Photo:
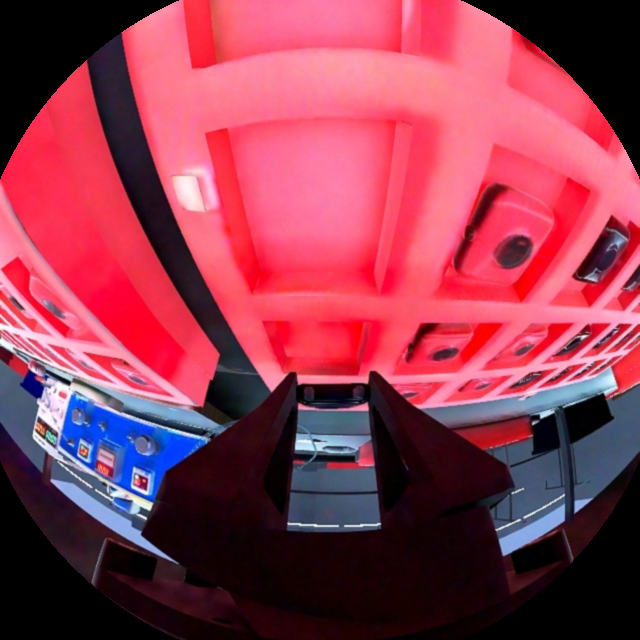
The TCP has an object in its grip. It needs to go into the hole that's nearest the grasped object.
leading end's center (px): [332, 388]
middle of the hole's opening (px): [318, 353]
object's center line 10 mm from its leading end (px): [332, 407]
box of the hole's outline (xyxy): [260, 319, 372, 375]
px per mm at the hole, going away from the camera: 0.9
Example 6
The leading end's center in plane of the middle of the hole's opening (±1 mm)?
no
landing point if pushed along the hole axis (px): [333, 357]
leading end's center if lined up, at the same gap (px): [316, 384]
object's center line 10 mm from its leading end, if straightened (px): [332, 406]
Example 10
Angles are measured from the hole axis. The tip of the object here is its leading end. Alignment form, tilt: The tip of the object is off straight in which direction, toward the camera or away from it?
The tip is off straight by 13° toward the camera.
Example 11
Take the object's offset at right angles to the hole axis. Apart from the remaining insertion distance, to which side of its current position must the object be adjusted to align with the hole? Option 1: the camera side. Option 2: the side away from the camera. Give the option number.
1
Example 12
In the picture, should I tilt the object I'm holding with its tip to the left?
No
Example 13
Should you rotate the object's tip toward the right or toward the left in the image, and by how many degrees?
Toward the right, 2°
